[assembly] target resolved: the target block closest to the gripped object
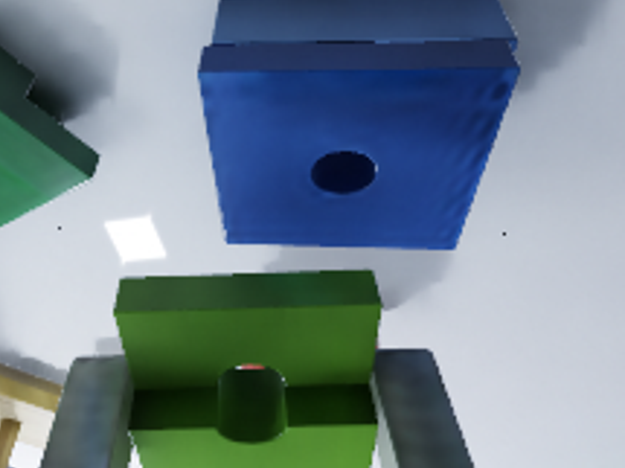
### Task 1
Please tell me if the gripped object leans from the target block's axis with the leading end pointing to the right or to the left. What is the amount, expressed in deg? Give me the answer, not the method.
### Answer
Left, 6°
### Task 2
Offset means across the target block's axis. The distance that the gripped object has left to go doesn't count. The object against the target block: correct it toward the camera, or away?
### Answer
toward the camera
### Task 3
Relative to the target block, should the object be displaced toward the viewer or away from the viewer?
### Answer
Toward the viewer
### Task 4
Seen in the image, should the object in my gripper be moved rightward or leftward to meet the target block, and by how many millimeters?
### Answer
Rightward, 24.4 mm
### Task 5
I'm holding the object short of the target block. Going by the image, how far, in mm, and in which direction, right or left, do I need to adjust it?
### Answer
24.4 mm, right
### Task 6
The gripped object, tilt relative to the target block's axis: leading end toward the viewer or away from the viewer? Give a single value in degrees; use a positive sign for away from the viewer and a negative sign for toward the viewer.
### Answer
+10
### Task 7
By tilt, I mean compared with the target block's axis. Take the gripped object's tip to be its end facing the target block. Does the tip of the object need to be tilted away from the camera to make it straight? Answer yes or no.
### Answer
no
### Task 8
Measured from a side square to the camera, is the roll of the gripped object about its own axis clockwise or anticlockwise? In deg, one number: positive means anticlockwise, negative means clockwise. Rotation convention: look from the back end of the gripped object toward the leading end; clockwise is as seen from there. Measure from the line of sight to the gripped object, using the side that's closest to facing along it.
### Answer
+1
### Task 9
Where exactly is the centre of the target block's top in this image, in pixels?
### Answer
[343, 173]
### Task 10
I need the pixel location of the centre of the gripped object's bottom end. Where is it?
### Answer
[249, 349]
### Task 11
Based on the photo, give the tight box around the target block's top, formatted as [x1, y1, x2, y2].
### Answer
[194, 66, 524, 251]
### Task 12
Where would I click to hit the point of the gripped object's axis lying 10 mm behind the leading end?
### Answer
[250, 385]
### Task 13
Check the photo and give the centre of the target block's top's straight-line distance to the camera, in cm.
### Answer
14.8 cm
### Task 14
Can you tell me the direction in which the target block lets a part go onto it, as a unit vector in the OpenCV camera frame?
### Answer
[0.09, -0.71, 0.70]
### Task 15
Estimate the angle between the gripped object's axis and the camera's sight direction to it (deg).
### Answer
56°
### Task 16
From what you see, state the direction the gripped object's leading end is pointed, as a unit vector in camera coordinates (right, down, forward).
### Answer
[0.01, -0.57, 0.82]
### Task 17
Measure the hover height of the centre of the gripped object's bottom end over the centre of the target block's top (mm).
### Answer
33.9 mm
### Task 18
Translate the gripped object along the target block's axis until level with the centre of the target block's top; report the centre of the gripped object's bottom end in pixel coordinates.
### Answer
[256, 240]
